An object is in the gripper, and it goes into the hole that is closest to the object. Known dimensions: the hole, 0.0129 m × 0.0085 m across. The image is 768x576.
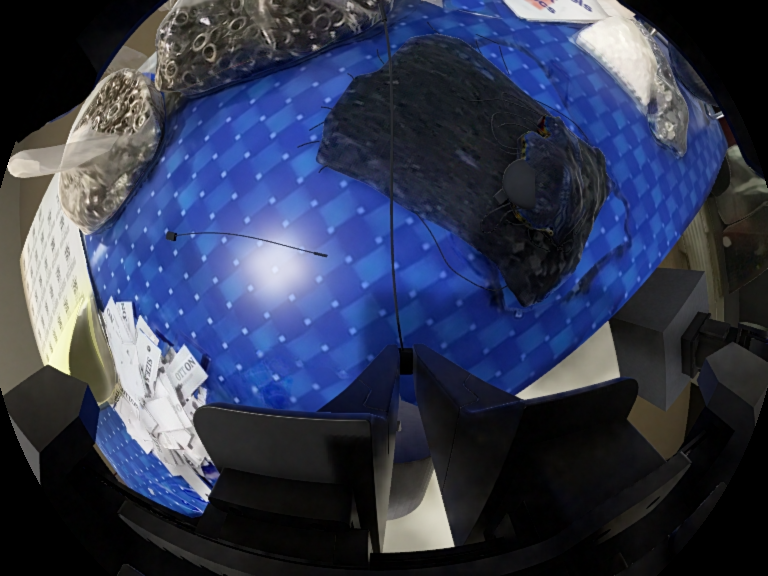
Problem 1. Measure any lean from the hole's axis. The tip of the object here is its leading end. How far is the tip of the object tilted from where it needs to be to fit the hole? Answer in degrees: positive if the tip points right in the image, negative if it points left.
+8°
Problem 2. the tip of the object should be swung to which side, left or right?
left
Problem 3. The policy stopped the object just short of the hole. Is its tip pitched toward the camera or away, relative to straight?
Its tip is pitched away from the camera.
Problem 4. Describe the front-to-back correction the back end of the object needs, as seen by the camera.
Leaning away from the camera
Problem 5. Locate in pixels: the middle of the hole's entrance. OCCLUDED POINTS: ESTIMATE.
(386, 424)
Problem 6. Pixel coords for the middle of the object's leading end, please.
(404, 372)
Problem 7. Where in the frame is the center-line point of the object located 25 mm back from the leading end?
(405, 317)
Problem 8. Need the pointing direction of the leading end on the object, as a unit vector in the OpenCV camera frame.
[0.02, 0.95, 0.32]
